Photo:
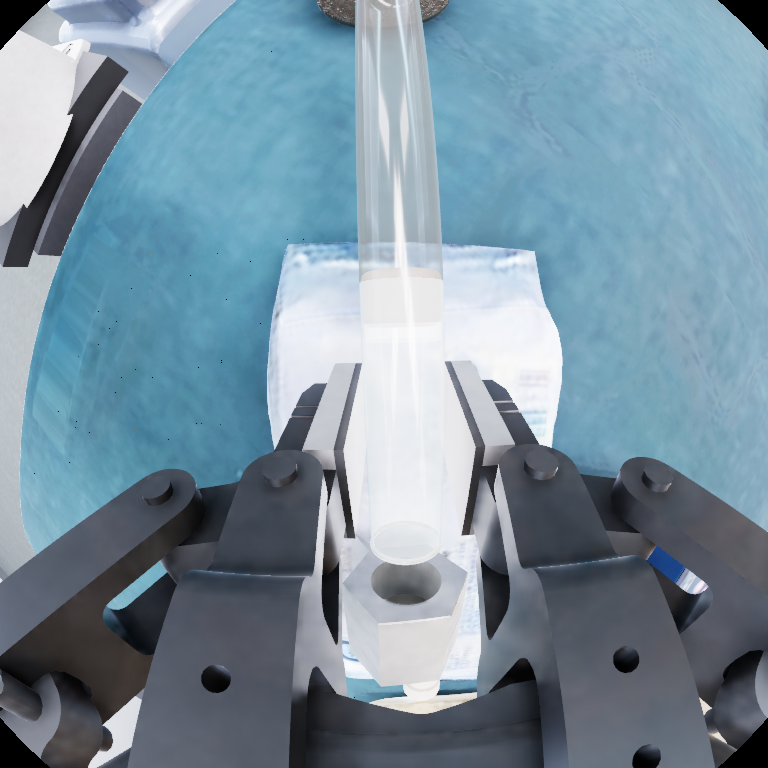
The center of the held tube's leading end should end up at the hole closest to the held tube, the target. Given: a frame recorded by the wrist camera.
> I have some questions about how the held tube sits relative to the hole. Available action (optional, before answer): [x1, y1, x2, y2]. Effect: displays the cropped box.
[190, 260, 640, 710]
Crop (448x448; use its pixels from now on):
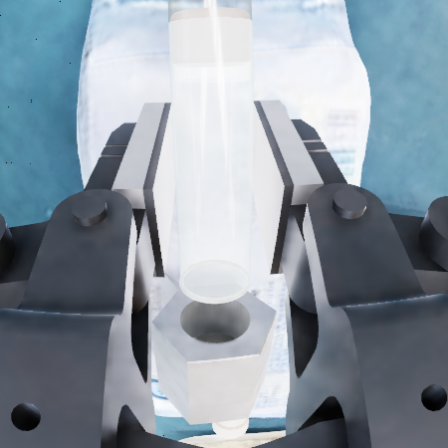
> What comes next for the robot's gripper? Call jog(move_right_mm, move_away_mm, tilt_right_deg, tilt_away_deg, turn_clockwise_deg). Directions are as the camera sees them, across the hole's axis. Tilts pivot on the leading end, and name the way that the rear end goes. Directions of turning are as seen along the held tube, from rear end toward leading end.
jog(0.4, 2.1, 1, -2, 0)
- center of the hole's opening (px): x=215, y=318
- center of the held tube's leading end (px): x=214, y=281
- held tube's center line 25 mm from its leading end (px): x=214, y=205
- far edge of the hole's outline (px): x=215, y=296
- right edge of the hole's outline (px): x=250, y=317
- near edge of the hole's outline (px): x=214, y=343
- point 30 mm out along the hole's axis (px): x=216, y=242
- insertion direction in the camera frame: [0.02, 0.98, 0.22]
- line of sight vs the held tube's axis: 53.1°
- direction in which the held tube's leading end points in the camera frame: [0.03, 0.98, 0.19]
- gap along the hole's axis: 17.3 mm
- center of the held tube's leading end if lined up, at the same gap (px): x=216, y=277
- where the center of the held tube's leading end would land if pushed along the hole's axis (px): x=214, y=322
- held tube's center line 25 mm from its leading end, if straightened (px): x=216, y=206
